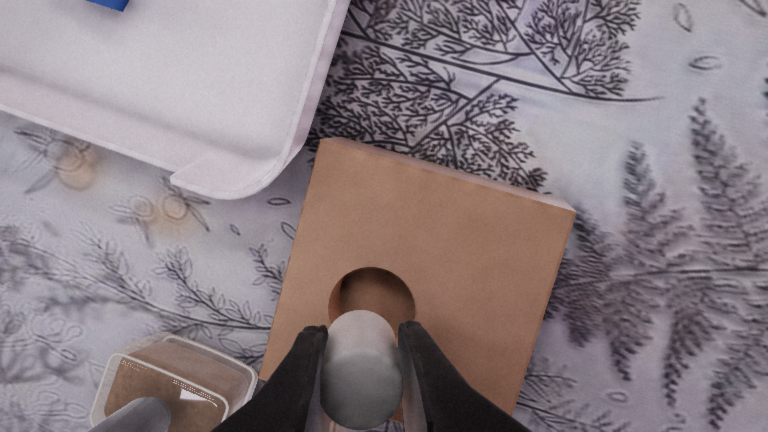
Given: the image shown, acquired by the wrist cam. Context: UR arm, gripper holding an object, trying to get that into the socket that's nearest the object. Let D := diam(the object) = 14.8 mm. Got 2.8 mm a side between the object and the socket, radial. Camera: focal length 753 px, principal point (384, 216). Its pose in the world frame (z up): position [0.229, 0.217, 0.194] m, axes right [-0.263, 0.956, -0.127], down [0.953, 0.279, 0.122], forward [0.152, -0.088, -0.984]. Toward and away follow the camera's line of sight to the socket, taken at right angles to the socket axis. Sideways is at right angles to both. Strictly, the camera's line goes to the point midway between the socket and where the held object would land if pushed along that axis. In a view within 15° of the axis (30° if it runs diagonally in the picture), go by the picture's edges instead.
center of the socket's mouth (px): (371, 310)
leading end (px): (360, 344)
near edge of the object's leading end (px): (377, 313)
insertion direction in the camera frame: [0.13, -0.12, 0.98]
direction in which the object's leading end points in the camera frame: [-0.03, -0.10, 0.99]
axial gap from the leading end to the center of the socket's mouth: 17.2 mm
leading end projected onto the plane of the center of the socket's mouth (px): (372, 322)
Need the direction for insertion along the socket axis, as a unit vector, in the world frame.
[0.00, 0.00, -1.00]
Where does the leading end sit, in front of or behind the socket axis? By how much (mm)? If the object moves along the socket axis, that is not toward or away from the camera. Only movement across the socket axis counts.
behind, 2.5 mm
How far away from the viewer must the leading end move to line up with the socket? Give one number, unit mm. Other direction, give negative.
-2.5
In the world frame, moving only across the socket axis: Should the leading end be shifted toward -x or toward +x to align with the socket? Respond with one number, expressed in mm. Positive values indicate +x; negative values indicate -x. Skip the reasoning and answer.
-2.8
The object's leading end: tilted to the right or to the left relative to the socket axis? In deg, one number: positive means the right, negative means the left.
-7
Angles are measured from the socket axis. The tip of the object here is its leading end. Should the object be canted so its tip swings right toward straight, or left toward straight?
Right
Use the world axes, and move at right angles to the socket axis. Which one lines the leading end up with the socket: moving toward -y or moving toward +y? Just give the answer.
-y
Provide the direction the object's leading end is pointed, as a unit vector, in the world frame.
[0.06, -0.15, -0.99]
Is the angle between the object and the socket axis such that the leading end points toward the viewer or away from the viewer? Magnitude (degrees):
away, 5 degrees
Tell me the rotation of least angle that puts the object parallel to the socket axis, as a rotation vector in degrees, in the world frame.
[8, 4, 0]
